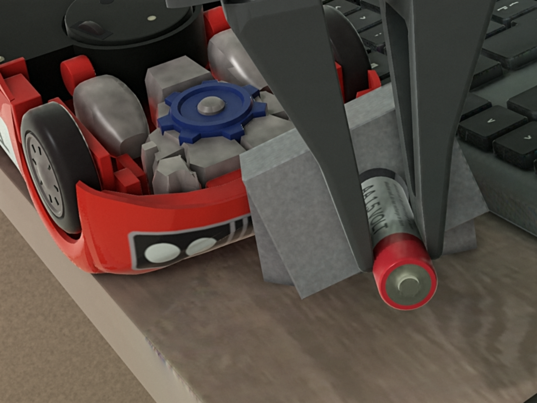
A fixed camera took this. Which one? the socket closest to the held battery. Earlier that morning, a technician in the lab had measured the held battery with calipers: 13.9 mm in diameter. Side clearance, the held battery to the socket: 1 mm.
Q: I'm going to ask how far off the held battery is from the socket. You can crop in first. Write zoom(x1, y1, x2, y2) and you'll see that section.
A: zoom(240, 150, 430, 340)
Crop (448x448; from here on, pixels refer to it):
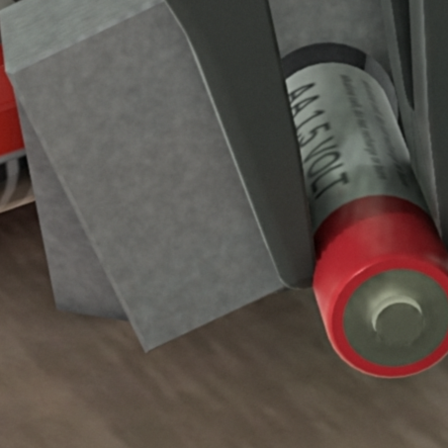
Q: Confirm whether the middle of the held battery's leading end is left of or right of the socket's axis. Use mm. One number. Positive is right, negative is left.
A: -0.3
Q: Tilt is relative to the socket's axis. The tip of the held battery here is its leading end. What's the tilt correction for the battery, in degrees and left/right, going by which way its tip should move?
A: 2° right
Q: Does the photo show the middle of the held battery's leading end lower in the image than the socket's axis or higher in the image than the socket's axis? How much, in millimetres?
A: Higher, 0.2 mm
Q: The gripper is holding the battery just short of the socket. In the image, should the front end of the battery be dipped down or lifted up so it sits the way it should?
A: down
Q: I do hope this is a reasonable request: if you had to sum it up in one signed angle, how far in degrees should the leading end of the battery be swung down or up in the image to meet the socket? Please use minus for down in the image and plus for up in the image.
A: -11°
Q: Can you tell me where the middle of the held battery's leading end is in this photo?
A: (326, 118)
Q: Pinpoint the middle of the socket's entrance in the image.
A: (326, 113)
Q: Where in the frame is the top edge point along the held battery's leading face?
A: (329, 60)
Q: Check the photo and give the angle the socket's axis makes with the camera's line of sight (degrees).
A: 15°
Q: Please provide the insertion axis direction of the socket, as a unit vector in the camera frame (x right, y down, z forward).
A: [-0.04, -0.23, 0.97]
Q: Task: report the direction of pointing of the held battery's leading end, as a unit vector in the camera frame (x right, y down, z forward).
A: [-0.08, -0.40, 0.91]
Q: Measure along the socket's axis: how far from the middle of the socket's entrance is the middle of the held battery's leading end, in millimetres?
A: Unclear from nearly end-on: probably 0 to 26 mm. A side view would settle it.
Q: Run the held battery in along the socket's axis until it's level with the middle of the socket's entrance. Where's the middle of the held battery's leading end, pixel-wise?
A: (323, 111)
